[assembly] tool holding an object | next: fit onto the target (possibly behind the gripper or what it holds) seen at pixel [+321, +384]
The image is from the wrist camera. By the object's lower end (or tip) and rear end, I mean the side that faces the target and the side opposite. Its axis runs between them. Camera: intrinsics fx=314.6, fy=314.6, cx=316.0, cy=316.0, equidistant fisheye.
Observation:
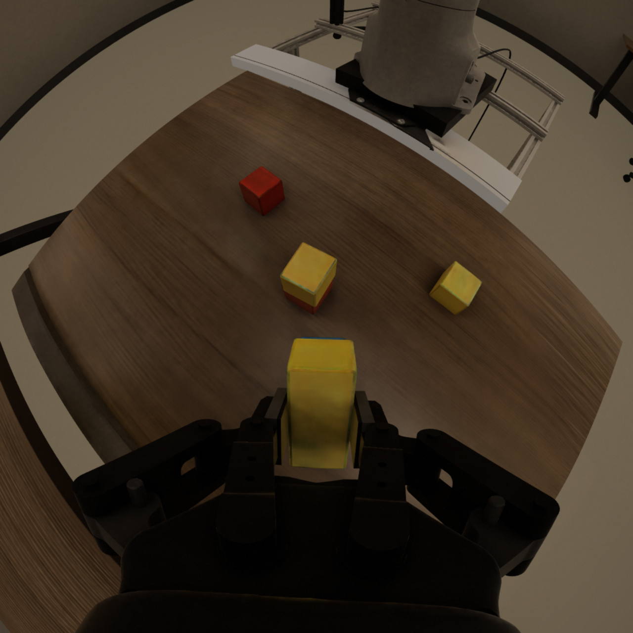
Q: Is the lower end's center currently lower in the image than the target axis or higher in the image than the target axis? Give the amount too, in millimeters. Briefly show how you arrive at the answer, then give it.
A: Lower end at (321, 390), target at (321, 384)
Gap along the axis ≈ 26.6 mm
Pushed straight on, it lands at (321, 391)
Its miss has a component of 7.2 px down in the image
Scale that way ≈ 1.61 px/mm
Offset = 7.2 / 1.61 = 4.5 mm
Answer: Lower, 4.5 mm
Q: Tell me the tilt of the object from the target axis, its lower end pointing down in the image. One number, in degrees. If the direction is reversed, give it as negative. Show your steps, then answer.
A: Lower end at (321, 390)
20 mm back along its center line: (320, 413)
If it were straight, that would be at (321, 389)
The difference has a component of 24.8 px down in the image
At about 2.09 px/mm, that's 24.8 / 2.09 = 11.9 mm
Its rear end leans asin(11.9 / 20) = 37° that way, so its lower end points up in the image
Answer: -37
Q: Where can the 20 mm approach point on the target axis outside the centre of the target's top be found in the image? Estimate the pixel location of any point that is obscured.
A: (321, 382)
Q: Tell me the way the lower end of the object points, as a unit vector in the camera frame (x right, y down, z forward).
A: [0.04, -0.36, 0.93]
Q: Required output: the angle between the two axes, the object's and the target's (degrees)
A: 36°
